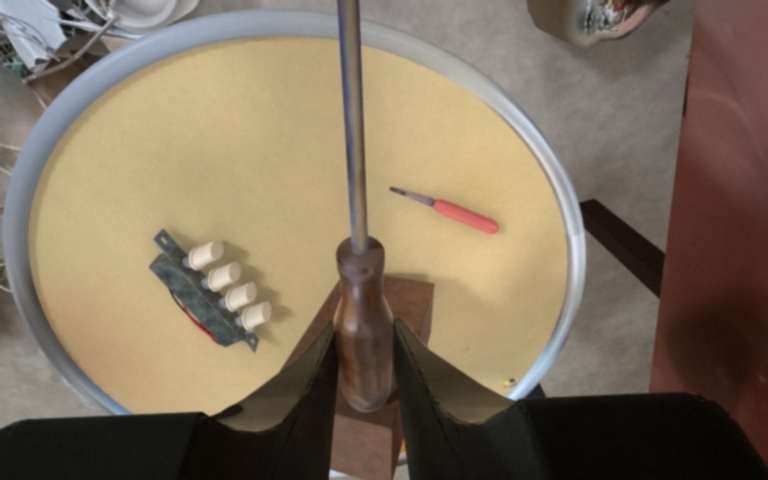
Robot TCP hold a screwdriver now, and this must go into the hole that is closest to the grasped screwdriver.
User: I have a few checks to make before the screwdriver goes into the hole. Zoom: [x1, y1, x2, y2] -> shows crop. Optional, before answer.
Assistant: [190, 160, 510, 480]
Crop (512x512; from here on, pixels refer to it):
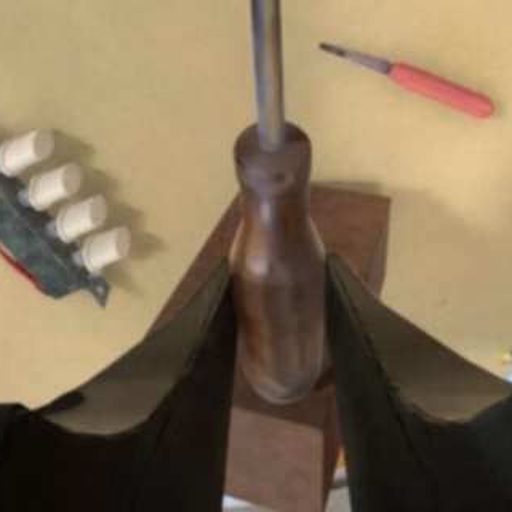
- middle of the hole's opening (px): (289, 347)
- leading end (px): (283, 373)
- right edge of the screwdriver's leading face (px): (316, 371)
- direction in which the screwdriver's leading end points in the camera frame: [-0.01, 0.75, 0.66]
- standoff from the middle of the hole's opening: 5 mm
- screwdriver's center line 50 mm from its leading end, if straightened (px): (278, 227)
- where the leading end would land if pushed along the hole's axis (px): (283, 384)
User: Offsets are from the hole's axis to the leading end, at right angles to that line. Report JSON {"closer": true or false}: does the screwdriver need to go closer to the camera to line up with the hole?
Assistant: {"closer": false}
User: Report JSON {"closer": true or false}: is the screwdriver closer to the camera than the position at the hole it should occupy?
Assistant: {"closer": true}
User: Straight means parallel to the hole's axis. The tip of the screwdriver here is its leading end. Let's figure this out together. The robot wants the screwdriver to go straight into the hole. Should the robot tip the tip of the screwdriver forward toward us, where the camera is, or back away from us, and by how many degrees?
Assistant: Forward toward us, 11.3 degrees.
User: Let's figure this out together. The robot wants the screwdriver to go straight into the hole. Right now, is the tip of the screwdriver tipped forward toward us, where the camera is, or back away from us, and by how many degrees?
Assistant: Back away from us, 11.3 degrees.
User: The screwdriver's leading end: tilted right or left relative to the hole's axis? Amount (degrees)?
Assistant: right, 0.3 degrees
